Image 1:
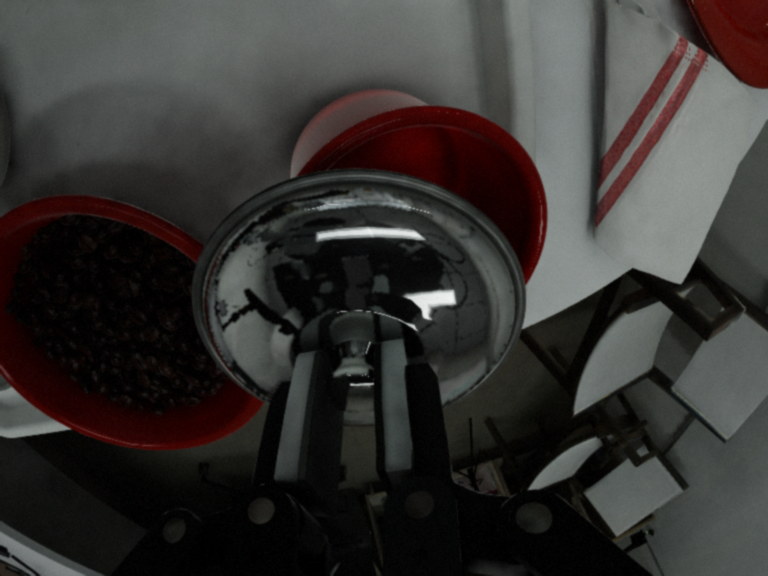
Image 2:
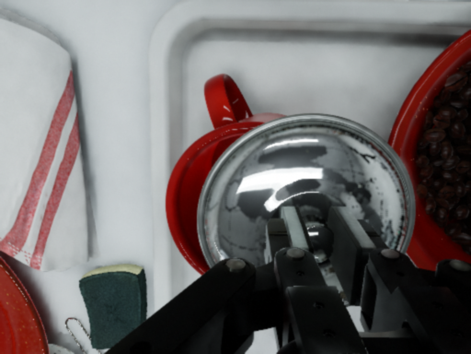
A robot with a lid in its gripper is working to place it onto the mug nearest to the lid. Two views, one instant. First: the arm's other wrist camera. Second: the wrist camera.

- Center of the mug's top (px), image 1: (423, 258)
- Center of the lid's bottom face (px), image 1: (358, 329)
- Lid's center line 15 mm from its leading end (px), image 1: (357, 369)
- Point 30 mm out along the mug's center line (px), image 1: (457, 322)
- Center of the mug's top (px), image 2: (253, 214)
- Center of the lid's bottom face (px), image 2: (305, 220)
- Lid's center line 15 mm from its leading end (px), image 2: (311, 235)
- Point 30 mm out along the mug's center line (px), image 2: (244, 238)
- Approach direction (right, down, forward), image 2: [0.17, -0.27, 0.95]
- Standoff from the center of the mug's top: 17.1 mm
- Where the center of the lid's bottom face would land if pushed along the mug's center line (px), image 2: (305, 207)
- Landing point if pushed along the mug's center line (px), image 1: (349, 292)
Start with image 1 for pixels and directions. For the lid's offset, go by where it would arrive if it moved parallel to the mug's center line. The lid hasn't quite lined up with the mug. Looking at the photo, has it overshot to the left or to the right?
It has overshot to the left.
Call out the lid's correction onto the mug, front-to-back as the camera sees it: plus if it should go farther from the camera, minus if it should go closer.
-2.3 mm
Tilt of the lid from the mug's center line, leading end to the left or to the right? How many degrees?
10° right
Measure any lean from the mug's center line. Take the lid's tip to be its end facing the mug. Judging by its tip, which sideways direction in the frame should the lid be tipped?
Left
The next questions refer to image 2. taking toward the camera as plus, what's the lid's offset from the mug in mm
+8.5 mm
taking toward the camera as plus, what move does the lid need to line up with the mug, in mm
-8.5 mm
